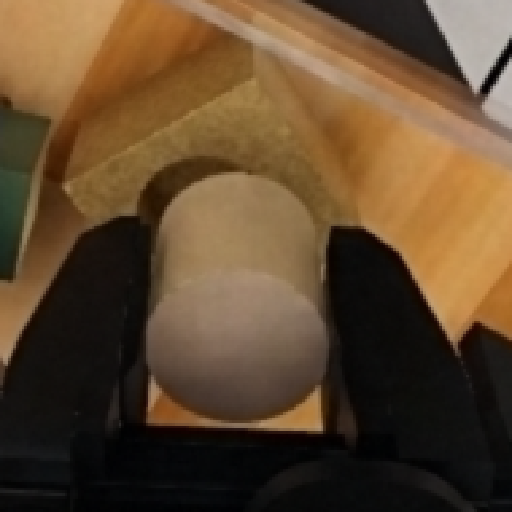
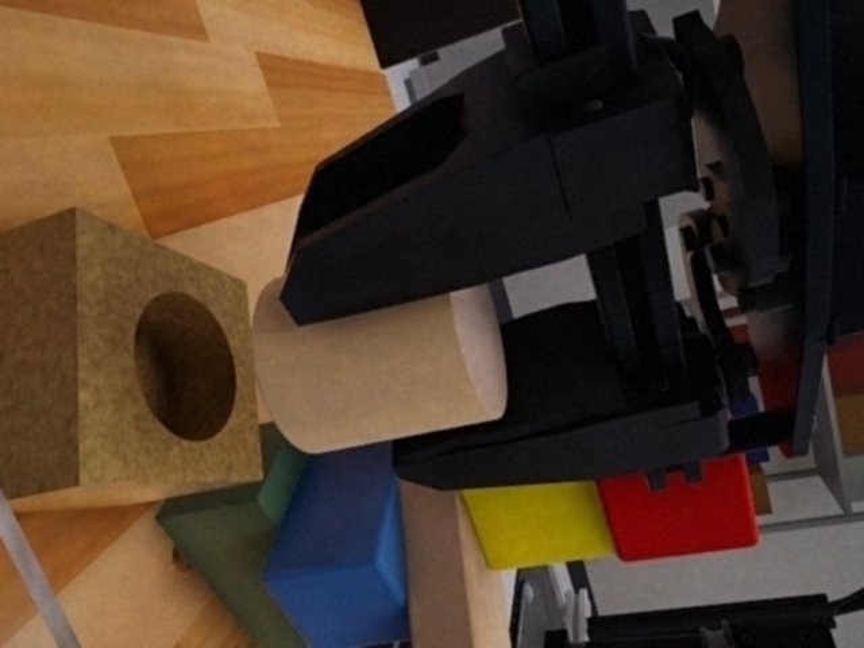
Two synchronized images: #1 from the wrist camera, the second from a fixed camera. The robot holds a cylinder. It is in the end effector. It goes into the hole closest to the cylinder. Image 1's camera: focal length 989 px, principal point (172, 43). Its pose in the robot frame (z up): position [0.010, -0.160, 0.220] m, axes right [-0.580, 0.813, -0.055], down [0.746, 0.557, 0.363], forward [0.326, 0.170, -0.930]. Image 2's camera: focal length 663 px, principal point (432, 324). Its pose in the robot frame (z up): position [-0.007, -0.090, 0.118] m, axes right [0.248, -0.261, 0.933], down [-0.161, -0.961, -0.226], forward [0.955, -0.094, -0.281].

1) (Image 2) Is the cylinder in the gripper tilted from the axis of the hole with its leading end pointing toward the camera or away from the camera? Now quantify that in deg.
0 degrees
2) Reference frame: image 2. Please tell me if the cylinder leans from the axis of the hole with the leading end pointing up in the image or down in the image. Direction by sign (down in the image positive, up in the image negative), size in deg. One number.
0
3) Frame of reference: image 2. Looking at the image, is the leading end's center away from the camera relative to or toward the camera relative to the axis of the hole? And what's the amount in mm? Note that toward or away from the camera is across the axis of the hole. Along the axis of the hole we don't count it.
toward, 14.8 mm
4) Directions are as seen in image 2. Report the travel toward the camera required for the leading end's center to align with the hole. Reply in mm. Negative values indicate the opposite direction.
-14.8
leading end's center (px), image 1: (236, 241)
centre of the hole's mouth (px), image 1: (204, 217)
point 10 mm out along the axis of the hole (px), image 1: (203, 243)
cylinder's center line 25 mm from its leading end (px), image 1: (236, 330)
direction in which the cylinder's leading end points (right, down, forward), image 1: [0.06, -0.37, 0.93]
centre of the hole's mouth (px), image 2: (190, 365)
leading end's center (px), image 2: (301, 364)
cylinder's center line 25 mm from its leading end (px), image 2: (449, 329)
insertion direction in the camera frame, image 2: [-0.93, 0.23, 0.28]
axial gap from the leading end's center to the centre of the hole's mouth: 31.2 mm
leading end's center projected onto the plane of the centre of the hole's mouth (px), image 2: (143, 402)
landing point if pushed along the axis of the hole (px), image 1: (235, 159)
